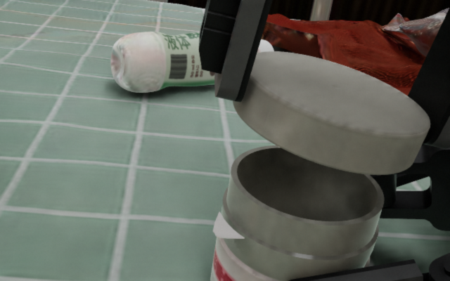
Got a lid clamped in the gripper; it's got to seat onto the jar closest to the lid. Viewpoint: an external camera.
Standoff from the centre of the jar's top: 18.5 mm
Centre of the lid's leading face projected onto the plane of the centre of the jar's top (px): [309, 179]
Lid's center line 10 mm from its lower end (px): [334, 92]
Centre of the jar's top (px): [306, 179]
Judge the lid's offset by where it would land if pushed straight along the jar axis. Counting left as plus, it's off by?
-0.6 mm
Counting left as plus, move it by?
0.6 mm
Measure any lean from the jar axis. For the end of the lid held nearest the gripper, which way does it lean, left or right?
right
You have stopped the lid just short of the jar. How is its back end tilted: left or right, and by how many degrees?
Right, 7°
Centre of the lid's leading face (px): [322, 123]
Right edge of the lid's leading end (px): [413, 155]
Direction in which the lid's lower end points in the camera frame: [-0.25, 0.86, 0.44]
